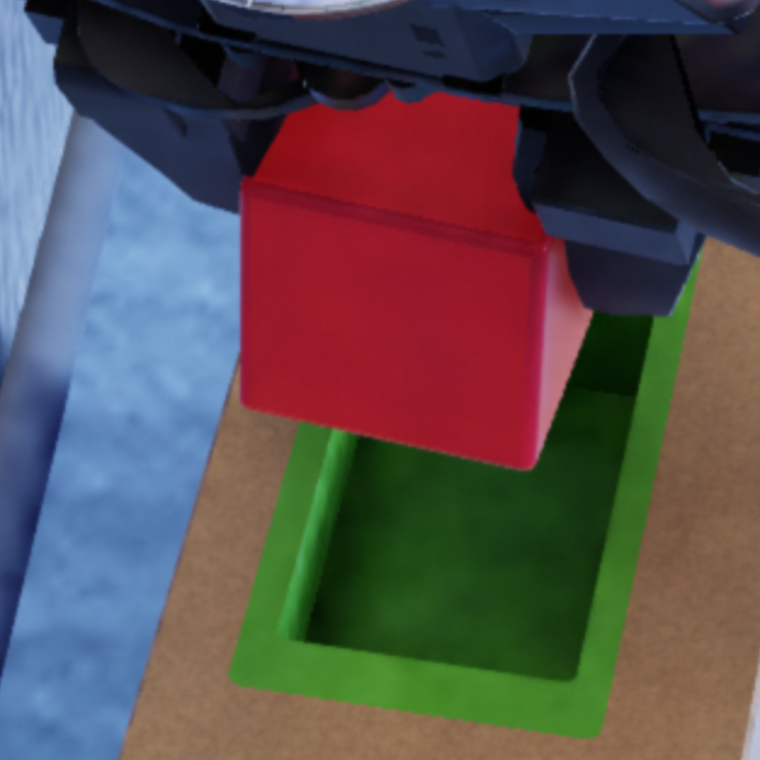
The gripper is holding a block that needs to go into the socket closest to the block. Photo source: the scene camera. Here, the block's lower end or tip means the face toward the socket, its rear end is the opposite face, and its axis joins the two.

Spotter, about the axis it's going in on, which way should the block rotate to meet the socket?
Counterclockwise
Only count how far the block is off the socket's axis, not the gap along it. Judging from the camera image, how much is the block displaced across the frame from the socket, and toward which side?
2.1 mm toward the left
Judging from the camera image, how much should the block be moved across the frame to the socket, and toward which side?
2.1 mm toward the right
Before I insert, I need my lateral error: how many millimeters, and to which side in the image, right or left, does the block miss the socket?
2.1 mm, left
